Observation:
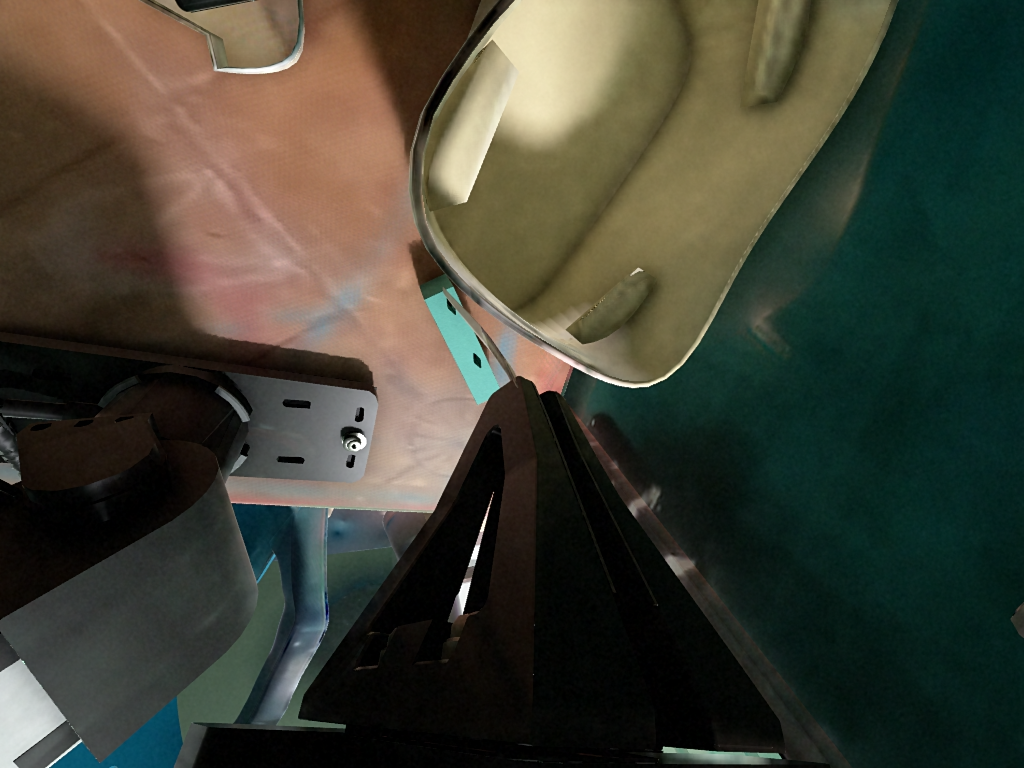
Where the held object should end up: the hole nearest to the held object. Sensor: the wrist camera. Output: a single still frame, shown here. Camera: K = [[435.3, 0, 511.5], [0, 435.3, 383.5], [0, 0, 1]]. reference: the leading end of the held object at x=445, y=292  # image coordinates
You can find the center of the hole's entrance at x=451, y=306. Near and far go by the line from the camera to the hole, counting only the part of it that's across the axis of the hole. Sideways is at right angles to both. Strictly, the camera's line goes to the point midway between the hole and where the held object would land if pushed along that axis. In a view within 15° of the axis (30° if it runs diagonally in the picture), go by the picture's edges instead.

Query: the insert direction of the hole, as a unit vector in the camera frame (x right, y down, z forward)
[-0.27, -0.44, 0.86]

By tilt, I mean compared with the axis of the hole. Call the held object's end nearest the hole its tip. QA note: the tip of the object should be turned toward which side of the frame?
Right

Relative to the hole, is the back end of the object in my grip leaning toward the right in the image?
Yes

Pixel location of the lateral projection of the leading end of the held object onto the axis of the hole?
x=452, y=308

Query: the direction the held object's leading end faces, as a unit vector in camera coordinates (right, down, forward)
[-0.28, -0.37, 0.89]

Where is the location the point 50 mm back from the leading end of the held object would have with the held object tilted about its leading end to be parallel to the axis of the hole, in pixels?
x=460, y=321

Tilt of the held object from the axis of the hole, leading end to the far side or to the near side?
far side

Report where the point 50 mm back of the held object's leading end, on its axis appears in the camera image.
x=461, y=313

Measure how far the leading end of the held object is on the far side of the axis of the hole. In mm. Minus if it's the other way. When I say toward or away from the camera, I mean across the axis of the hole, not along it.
-10

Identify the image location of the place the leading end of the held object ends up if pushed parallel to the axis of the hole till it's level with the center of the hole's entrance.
x=444, y=290
